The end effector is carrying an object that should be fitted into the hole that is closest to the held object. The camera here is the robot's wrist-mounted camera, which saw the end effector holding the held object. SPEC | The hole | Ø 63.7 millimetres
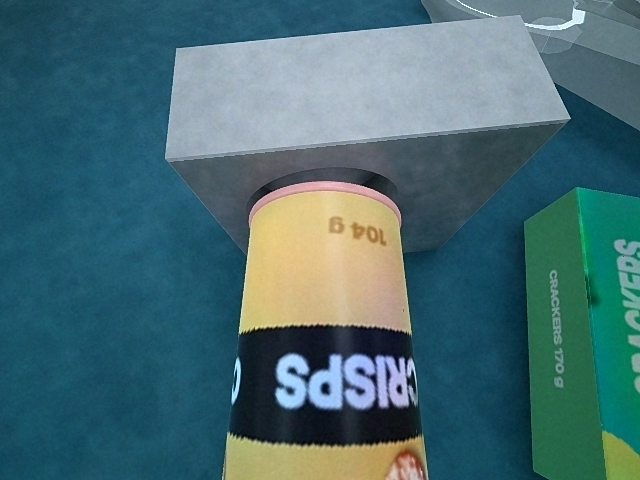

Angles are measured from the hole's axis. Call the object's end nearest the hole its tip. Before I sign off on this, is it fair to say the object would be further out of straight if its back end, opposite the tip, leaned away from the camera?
No
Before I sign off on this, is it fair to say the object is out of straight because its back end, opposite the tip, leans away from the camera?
No
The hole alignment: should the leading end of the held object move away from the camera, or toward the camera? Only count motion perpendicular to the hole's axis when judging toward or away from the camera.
away
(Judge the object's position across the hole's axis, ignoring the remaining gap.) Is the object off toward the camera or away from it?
toward
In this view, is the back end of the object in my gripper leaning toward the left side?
Yes
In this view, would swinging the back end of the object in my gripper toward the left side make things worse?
Yes
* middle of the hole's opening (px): (323, 211)
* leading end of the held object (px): (324, 224)
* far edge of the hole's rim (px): (326, 238)
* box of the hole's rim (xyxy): [245, 167, 399, 239]
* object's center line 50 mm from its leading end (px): (324, 355)
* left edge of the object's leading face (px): (252, 225)
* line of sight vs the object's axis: 62.2 deg
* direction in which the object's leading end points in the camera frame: [0.01, -0.91, 0.42]
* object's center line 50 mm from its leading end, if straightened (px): (338, 354)
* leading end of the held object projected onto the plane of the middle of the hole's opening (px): (323, 208)
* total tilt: 6.9 deg
